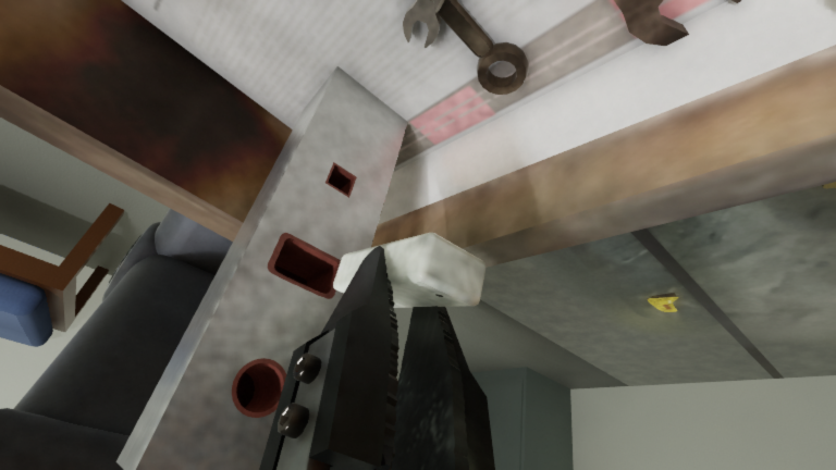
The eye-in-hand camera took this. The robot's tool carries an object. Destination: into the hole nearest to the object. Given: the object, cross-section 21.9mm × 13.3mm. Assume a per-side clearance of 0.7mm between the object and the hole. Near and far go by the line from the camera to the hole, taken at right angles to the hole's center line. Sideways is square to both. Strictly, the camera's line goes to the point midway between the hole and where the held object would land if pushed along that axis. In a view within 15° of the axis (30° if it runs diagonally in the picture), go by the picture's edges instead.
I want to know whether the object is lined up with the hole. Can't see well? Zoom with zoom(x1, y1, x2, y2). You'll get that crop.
zoom(210, 180, 500, 470)
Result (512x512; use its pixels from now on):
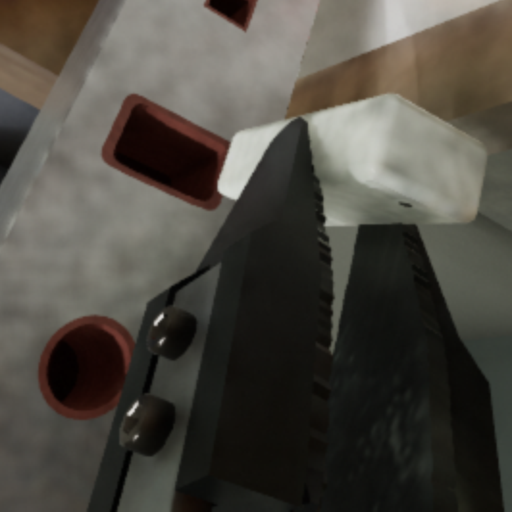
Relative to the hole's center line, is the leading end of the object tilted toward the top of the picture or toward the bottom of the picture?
up
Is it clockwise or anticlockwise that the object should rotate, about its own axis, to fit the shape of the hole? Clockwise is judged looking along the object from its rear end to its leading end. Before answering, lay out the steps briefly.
Across its leading end, its midline runs from (259, 211) to (278, 150)
Matched to the hole, that would run from (257, 210) to (280, 151)
So it's rolled about 4° anticlockwise
Final answer: clockwise
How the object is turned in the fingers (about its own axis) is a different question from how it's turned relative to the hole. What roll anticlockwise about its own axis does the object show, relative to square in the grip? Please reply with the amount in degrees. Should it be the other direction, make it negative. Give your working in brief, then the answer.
Across its leading end, its midline runs from (259, 211) to (278, 150)
Square in the fingers, that would run from (255, 208) to (282, 152)
So it's rolled about 10° anticlockwise
Final answer: +10
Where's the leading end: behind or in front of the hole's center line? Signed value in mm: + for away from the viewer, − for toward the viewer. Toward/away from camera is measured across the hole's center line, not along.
+3.8
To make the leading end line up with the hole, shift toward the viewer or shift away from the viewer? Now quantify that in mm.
toward, 3.8 mm
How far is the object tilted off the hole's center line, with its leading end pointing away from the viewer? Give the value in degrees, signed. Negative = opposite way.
+7
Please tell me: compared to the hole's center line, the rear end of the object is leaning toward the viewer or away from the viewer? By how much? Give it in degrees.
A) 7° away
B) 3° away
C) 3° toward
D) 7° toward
D
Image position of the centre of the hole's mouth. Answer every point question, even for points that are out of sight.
(173, 153)
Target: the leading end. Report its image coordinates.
(269, 180)
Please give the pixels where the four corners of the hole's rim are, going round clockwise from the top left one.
(136, 99), (228, 147), (209, 205), (109, 159)
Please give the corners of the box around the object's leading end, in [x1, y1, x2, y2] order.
[211, 129, 320, 228]
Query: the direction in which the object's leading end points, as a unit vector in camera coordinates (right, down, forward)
[-0.62, 0.16, 0.77]
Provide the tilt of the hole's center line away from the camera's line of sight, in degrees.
29°
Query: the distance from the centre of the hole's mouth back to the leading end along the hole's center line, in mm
21.2 mm
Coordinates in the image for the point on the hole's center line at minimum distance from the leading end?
(220, 123)
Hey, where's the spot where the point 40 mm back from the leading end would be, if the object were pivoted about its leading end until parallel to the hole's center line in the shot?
(405, 118)
